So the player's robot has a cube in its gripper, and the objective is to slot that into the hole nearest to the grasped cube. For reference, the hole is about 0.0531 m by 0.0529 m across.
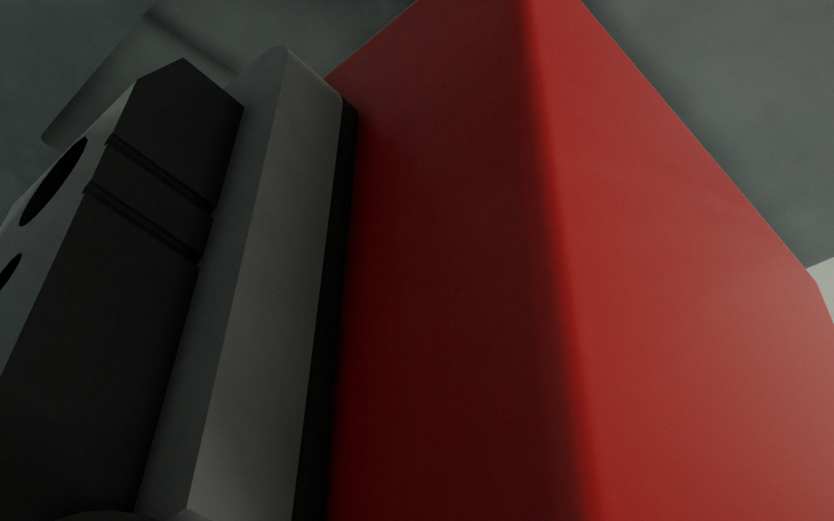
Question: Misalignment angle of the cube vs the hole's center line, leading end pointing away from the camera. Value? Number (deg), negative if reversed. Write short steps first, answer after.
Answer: If it were straight, the cube would be seen about 55° from end-on
It's seen about 46° from end-on
Its rear end leans 55 - 46 = 9° toward the camera, so its leading end points away from the camera
Final answer: 9
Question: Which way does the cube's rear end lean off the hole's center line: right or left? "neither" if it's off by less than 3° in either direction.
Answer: neither
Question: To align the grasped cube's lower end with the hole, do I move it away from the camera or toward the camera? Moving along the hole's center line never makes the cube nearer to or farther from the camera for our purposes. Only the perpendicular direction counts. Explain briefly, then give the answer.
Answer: Leading end at [469, 261], hole at [349, 139]
Gap along the axis ≈ 20.1 mm
Pushed straight in, it lands at [467, 118]
Its miss has a component of 25.9 px toward the camera
Scale that way ≈ 6.07 px/mm
Offset = 25.9 / 6.07 = 4.3 mm
Final answer: away
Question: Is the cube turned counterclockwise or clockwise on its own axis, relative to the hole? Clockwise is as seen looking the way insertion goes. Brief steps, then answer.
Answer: Across its leading end, its midline runs from [303, 360] to [692, 128]
Matched to the hole, that would run from [314, 366] to [682, 117]
So it's rolled about 4° clockwise
Final answer: clockwise
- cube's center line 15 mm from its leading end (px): [472, 383]
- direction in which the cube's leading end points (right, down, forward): [0.03, -0.71, 0.70]
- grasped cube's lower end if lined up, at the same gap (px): [336, 280]
